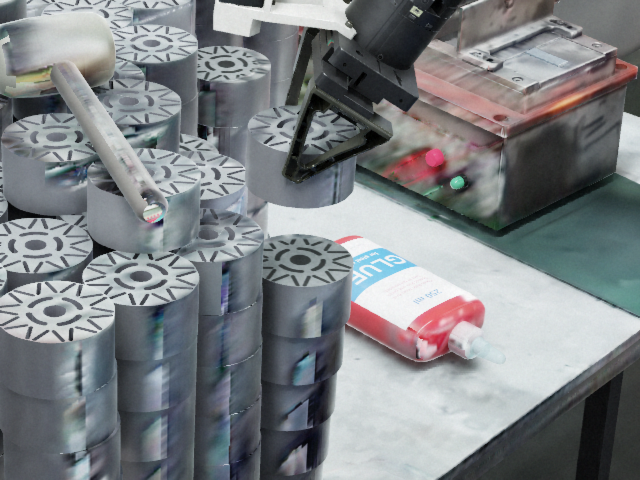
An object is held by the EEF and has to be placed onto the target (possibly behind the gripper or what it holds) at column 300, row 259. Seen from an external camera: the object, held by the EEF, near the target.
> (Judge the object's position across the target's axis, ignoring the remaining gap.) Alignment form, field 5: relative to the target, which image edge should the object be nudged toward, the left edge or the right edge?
Right edge
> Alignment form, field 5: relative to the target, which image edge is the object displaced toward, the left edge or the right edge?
Left edge
